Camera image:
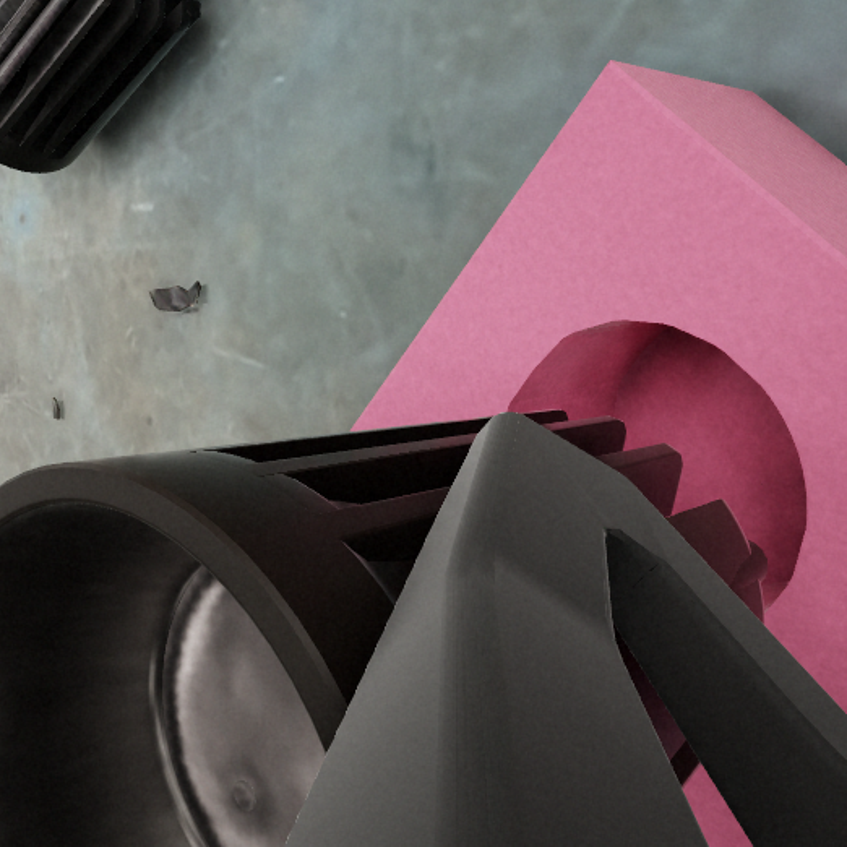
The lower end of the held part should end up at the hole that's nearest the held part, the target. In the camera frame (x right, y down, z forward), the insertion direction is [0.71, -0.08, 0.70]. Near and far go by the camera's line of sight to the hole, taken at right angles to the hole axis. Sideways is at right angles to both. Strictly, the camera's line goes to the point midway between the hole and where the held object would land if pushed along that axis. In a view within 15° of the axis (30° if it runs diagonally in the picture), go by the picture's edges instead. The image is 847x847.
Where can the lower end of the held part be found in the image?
(585, 583)
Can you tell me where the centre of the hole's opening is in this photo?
(635, 483)
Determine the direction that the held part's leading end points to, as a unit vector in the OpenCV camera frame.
[0.63, -0.02, 0.78]
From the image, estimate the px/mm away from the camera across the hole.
6.1
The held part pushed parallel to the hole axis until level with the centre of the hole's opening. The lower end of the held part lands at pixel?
(670, 541)
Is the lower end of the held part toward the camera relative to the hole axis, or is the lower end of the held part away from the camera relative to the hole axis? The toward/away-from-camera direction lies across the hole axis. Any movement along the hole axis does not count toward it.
Toward
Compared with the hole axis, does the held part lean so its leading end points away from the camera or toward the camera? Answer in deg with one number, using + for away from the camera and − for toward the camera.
+7
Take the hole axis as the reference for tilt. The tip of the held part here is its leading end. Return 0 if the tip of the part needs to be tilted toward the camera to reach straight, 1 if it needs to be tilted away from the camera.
0
